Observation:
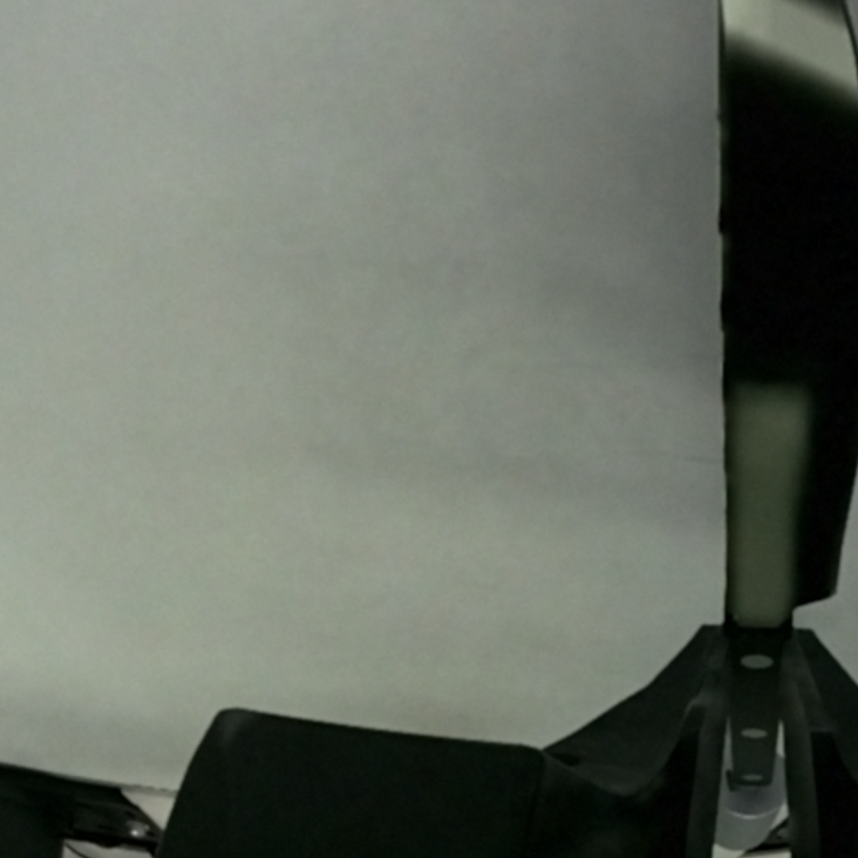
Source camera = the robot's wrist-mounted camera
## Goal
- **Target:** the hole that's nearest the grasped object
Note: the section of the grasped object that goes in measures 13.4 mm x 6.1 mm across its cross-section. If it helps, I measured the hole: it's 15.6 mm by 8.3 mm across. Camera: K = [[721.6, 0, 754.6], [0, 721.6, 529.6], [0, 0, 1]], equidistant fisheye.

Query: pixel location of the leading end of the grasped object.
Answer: (752,779)

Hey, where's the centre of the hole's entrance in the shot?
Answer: (749,777)

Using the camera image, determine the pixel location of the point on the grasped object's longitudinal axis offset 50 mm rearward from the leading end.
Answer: (754,733)

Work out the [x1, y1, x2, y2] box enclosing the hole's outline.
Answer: [724, 762, 774, 792]

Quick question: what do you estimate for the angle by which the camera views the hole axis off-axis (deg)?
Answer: 22°

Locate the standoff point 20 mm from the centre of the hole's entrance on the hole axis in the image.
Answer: (756,755)

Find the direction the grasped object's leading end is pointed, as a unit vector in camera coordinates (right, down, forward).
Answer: [-0.02, 0.56, 0.83]

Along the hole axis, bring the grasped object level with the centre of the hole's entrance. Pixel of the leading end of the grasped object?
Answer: (751,781)

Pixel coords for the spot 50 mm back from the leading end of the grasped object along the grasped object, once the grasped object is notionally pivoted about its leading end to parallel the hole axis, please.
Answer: (773,715)

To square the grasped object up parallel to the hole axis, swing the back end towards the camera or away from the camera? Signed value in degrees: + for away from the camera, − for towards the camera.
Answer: 8

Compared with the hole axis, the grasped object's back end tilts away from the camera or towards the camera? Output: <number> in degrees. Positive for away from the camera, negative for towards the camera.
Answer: -8

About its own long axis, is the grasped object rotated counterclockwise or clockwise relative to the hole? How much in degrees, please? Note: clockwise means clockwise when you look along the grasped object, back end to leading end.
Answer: clockwise, 14°

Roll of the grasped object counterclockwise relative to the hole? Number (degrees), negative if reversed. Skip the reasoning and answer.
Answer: -14

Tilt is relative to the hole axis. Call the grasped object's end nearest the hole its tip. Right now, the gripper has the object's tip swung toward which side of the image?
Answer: Right

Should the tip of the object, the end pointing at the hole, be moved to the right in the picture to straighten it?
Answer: No
